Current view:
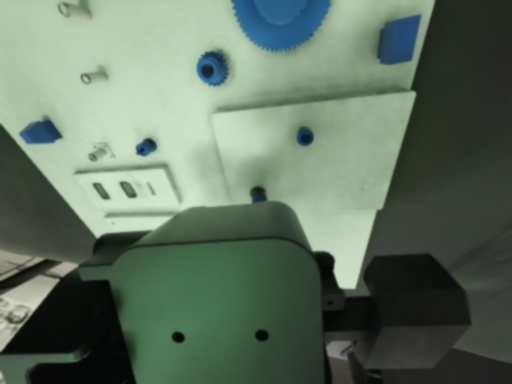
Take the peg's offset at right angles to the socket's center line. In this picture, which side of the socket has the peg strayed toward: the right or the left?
It has strayed toward the right.
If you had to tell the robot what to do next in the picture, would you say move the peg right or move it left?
I'd say move it left.
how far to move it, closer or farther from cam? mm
closer, 4 mm
